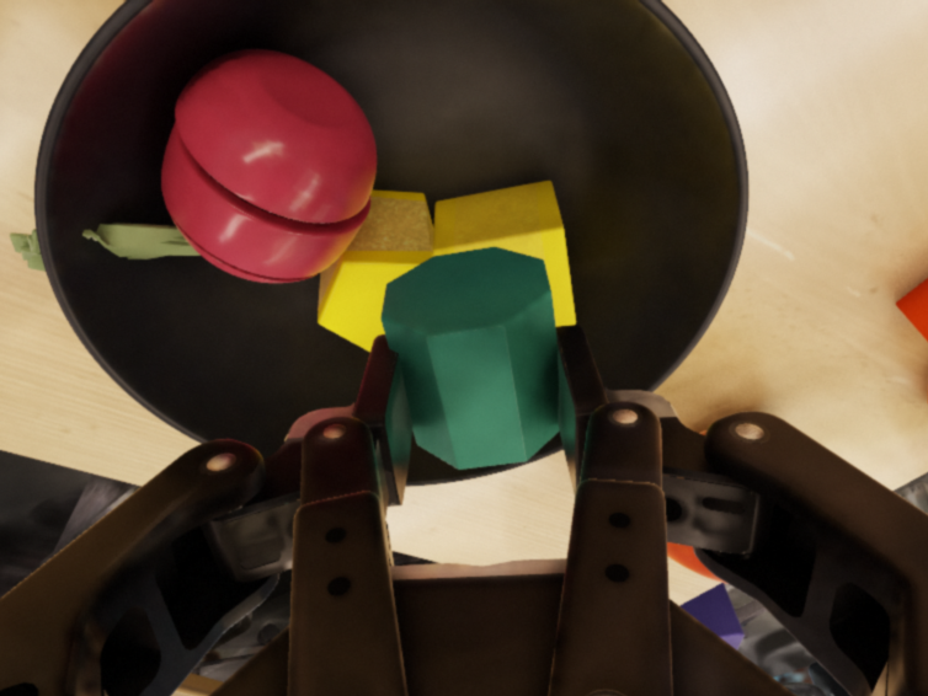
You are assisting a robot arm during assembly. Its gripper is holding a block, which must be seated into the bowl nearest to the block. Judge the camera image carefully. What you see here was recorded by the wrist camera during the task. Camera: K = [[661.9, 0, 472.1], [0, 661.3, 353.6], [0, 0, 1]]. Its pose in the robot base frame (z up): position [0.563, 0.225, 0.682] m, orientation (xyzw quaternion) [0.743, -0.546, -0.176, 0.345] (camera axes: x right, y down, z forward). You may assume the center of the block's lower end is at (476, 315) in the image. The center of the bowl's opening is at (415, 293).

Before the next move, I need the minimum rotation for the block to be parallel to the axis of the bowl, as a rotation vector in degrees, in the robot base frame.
[9, -9, 0]
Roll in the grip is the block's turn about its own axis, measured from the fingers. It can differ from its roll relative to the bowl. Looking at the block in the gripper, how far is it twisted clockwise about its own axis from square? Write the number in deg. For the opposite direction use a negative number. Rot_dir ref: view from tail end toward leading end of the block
-5
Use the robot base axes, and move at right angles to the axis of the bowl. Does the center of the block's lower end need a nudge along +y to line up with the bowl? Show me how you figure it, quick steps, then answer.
Move right ≈ -14.9 mm, along [0.41, -0.91, 0.00]
Move to the far side ≈ -5.4 mm, along [-0.91, -0.41, 0.00]
y: -14.9 × -0.91 + -5.4 × -0.41 = 15.8 mm
=> Yes
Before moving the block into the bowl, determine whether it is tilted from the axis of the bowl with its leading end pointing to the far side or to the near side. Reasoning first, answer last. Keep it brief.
If it were straight, the block would be seen about 42° from end-on
It's seen about 30° from end-on
Its tail end leans 42 - 30 = 12° to the near side, so its leading end points to the far side
=> Far side
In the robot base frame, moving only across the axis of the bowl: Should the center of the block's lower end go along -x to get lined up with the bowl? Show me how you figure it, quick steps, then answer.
Move right ≈ -14.9 mm, along [0.41, -0.91, 0.00]
Move to the far side ≈ -5.4 mm, along [-0.91, -0.41, 0.00]
x: -14.9 × 0.41 + -5.4 × -0.91 = -1.2 mm
=> Yes
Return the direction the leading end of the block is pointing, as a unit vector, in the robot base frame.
[-0.15, -0.16, -0.97]
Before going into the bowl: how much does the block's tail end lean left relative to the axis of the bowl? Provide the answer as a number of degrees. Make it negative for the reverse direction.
5
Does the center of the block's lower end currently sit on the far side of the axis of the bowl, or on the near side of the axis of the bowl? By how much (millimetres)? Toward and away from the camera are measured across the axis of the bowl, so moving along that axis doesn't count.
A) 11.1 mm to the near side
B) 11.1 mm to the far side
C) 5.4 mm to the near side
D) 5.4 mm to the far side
D
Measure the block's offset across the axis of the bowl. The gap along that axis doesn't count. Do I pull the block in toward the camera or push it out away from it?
Pull it in toward the camera, 5.4 mm.
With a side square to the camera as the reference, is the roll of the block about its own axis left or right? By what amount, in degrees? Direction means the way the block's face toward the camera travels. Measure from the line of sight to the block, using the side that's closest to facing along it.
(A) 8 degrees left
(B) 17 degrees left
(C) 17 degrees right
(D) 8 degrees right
A
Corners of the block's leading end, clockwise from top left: (426, 256), (501, 244), (520, 368), (454, 377)
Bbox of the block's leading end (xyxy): [426, 244, 520, 377]
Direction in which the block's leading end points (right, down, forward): [-0.01, -0.56, 0.83]
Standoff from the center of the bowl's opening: 5.3 mm
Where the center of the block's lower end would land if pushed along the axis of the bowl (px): (473, 302)
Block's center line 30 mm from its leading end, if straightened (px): (492, 402)
